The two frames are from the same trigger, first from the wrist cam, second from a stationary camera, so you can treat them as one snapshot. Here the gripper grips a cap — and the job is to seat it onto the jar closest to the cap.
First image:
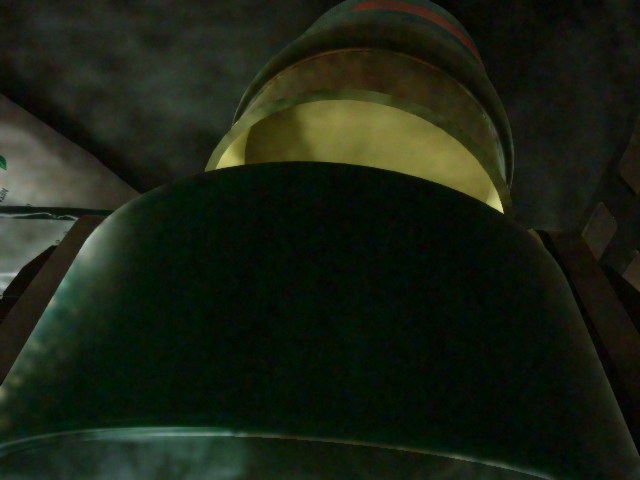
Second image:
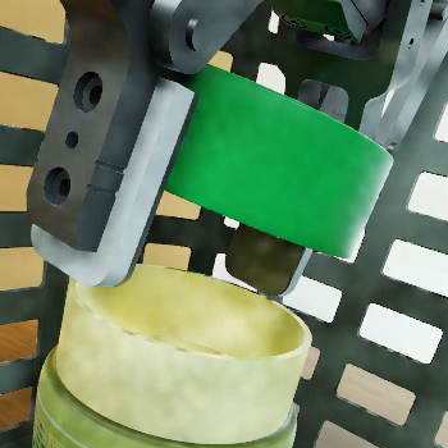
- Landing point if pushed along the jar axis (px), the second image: (189, 303)

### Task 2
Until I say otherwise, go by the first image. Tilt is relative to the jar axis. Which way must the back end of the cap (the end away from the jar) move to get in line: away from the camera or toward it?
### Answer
Toward it
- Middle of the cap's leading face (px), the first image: (316, 354)
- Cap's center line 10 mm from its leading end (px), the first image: (311, 423)
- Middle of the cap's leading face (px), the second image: (214, 199)
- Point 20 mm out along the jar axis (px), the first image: (327, 322)
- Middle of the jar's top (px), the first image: (346, 244)
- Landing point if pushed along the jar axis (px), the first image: (344, 241)
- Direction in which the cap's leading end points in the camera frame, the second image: [-0.38, 0.89, 0.25]

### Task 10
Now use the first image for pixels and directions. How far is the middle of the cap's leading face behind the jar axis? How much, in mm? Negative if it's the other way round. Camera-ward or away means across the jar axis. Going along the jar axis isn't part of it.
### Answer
-0.6

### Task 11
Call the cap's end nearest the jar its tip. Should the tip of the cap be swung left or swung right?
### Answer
It should be swung right.

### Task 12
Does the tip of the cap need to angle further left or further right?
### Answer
Further right
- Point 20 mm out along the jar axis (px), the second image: (210, 227)
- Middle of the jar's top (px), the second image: (191, 304)

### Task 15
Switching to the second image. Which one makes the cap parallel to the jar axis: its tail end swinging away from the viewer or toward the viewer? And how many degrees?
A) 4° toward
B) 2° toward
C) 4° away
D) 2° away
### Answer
A

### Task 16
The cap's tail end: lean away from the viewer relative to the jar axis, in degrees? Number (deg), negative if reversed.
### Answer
+4

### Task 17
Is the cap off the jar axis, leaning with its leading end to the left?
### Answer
Yes

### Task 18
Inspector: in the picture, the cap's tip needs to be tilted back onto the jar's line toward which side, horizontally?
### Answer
Right
